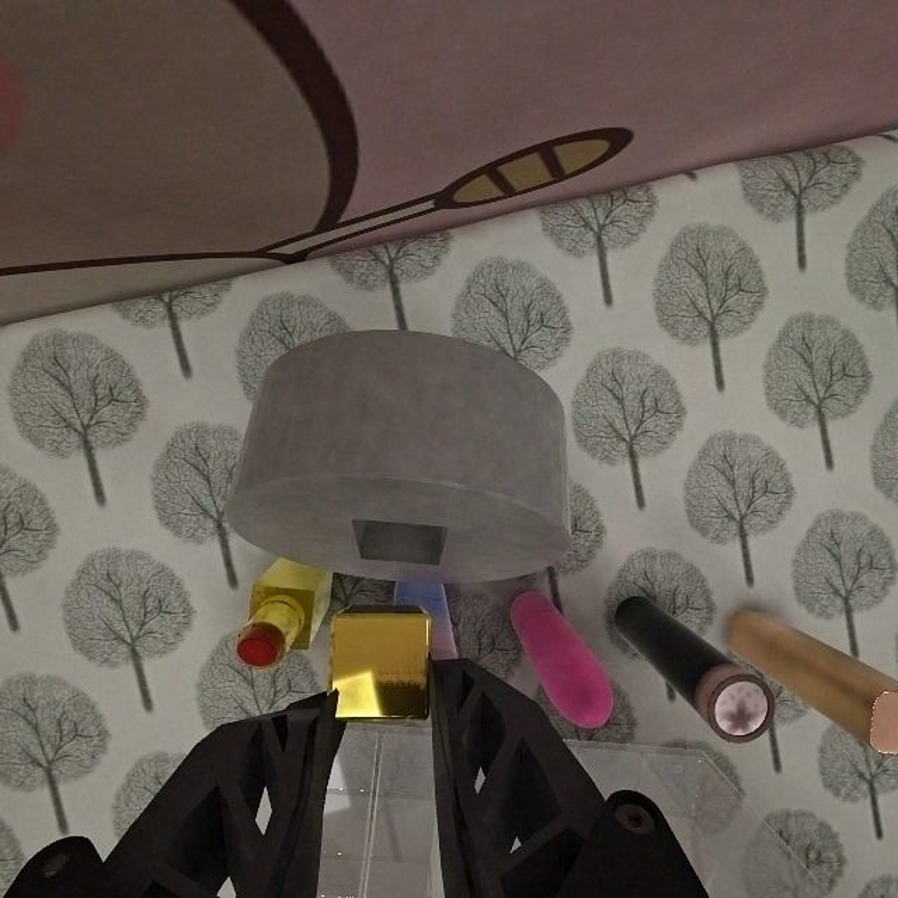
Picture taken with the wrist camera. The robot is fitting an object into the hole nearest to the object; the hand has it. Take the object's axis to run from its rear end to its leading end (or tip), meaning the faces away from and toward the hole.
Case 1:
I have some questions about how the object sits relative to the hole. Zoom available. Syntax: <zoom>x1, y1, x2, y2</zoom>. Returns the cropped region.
<zoom>230, 470, 500, 740</zoom>
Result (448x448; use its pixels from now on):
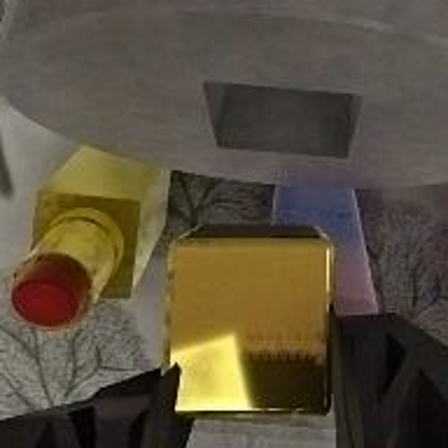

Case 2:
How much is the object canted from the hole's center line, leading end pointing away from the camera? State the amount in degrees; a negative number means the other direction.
-13

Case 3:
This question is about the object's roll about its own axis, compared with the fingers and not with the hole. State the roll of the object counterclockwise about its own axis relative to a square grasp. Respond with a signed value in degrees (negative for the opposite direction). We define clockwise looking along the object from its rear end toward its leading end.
1

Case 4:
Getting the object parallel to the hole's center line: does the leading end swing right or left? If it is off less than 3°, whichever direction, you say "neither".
Right

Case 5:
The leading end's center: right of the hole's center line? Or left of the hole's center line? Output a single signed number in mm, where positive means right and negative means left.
-2

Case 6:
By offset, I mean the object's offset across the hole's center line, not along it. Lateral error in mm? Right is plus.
-2 mm

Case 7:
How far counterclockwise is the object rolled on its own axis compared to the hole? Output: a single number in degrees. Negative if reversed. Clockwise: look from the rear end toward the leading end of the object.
-1

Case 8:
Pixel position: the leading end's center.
(256, 230)

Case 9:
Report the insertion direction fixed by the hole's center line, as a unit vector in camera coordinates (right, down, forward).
[0.06, -0.89, 0.46]

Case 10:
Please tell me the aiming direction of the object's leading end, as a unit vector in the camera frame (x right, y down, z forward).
[0.01, -0.97, 0.24]

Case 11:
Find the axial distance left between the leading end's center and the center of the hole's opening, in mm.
16 mm

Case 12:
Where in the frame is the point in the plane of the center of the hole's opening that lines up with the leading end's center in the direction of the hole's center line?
(268, 122)

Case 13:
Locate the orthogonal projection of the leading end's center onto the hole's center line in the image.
(271, 231)

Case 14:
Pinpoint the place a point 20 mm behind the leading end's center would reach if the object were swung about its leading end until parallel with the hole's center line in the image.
(239, 380)
